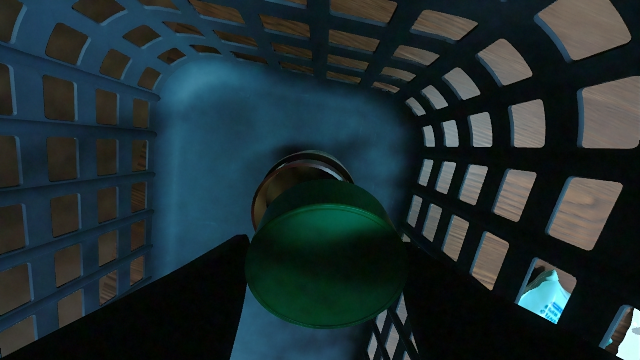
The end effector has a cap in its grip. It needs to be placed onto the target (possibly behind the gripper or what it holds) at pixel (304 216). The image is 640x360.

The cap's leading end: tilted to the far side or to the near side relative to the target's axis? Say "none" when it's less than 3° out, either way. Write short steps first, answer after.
If it were straight, the cap would be seen about 28° from end-on
It's seen about 38° from end-on
Its tail end leans 38 - 28 = 10° to the far side, so its leading end points to the near side
=> near side

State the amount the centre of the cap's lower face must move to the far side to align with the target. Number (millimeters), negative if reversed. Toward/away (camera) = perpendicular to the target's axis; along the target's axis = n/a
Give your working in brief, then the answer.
Leading end at (325, 239), target at (304, 216)
Gap along the axis ≈ 8.0 mm
Pushed straight on, it lands at (325, 232)
Its miss has a component of 13.6 px to the far side
Scale that way ≈ 1.69 px/mm
Offset = 13.6 / 1.69 = 8.0 mm
=> -8.0
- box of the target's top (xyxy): [251, 162, 358, 264]
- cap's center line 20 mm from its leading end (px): (326, 270)
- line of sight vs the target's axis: 22°
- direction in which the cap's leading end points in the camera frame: [0.00, -0.36, 0.93]
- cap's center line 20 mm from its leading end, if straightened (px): (325, 263)
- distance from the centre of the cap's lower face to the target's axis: 15.1 mm
